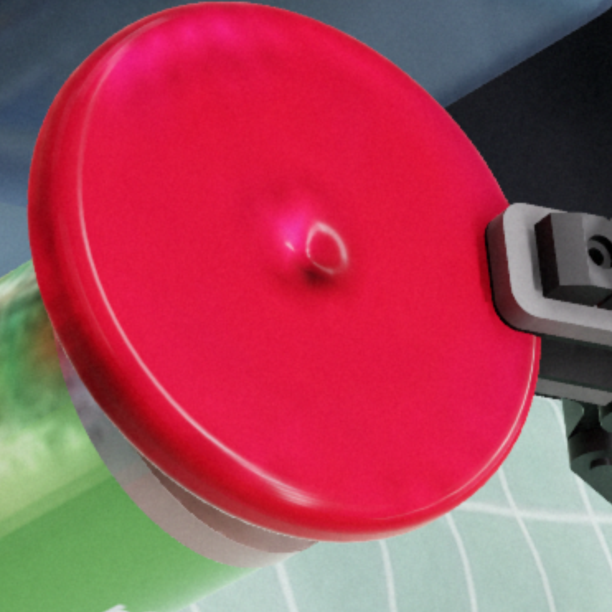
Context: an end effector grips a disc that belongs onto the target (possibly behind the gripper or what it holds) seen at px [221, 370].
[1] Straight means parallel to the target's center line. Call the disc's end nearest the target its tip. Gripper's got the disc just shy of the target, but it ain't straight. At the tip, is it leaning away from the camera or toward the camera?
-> Away

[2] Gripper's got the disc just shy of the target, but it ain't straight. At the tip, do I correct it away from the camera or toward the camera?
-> Toward

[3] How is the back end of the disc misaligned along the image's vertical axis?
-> Tilted up

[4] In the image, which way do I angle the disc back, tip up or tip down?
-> Tip up

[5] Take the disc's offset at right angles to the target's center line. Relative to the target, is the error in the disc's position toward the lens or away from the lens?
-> Away from the lens

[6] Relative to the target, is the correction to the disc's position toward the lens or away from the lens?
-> Toward the lens
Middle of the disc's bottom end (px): (272, 281)
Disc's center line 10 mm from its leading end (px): (304, 256)
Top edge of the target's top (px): (122, 197)
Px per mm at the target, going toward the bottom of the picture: 5.8
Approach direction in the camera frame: [-0.71, 0.40, 0.59]
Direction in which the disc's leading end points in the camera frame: [-0.49, 0.39, 0.78]
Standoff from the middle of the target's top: 1.5 cm
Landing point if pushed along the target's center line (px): (211, 317)
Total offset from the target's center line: 1.0 cm
